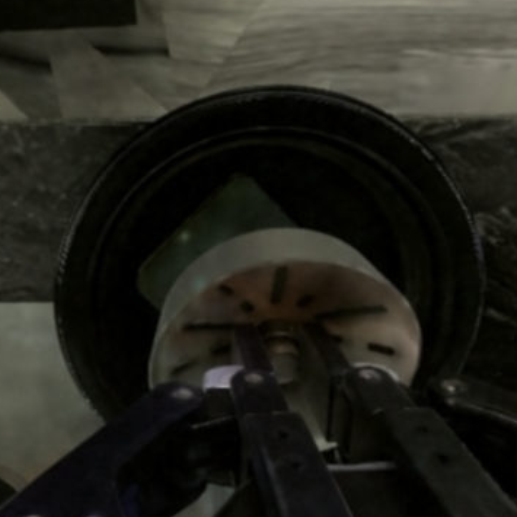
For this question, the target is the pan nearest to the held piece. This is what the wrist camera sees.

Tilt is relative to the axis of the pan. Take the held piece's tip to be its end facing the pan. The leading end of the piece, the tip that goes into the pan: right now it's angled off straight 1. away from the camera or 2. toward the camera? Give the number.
2

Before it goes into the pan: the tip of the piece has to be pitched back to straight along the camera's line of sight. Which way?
Away from the lens

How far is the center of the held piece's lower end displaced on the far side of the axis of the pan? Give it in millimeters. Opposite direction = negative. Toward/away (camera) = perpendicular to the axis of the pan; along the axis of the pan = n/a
-10
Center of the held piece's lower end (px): [271, 328]
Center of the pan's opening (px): [266, 321]
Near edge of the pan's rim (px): [207, 137]
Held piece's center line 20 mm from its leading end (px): [281, 366]
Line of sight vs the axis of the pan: 23°
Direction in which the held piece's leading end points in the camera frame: [-0.03, -0.60, 0.80]
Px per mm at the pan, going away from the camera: 2.2
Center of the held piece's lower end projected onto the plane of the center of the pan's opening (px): [262, 300]
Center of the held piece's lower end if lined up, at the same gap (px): [276, 352]
